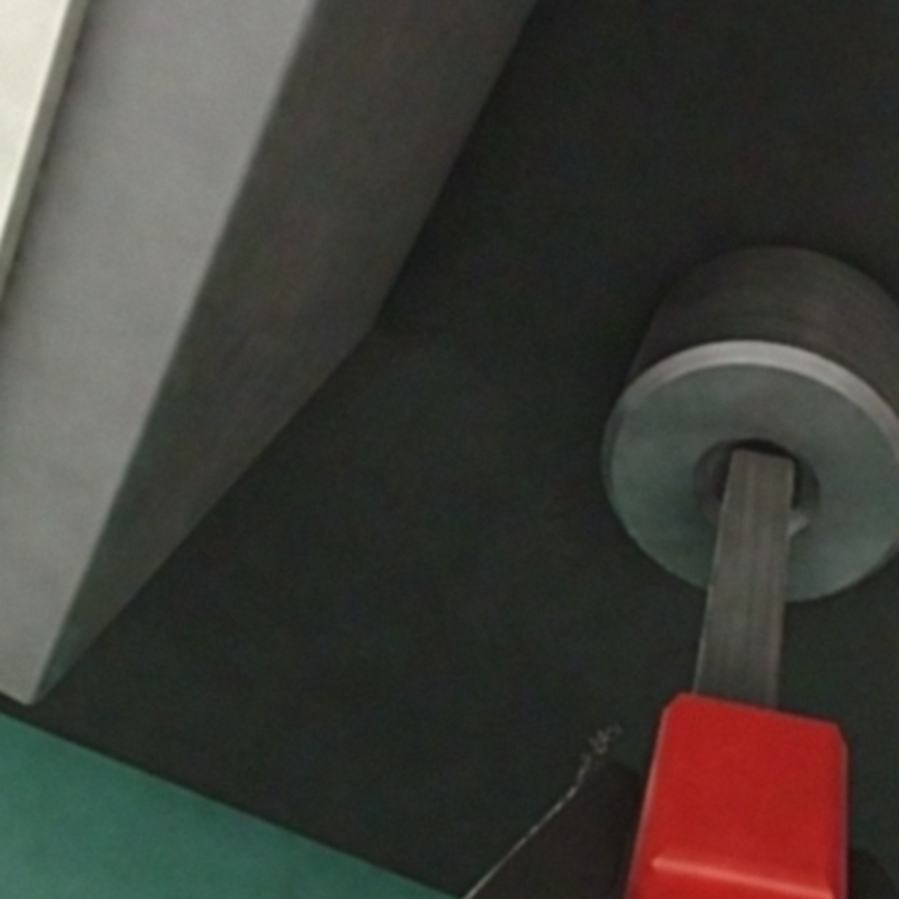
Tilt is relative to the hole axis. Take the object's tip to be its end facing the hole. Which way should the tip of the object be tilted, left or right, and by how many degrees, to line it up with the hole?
Right, 3 degrees

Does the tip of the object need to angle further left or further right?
Further right

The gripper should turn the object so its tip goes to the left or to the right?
So the tip goes to the right.

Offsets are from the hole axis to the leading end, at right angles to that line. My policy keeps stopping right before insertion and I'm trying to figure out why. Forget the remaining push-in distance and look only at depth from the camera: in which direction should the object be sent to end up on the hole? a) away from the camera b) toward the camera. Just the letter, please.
a

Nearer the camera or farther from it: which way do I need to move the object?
Farther from it.

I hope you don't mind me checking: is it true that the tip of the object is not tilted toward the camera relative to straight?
Yes
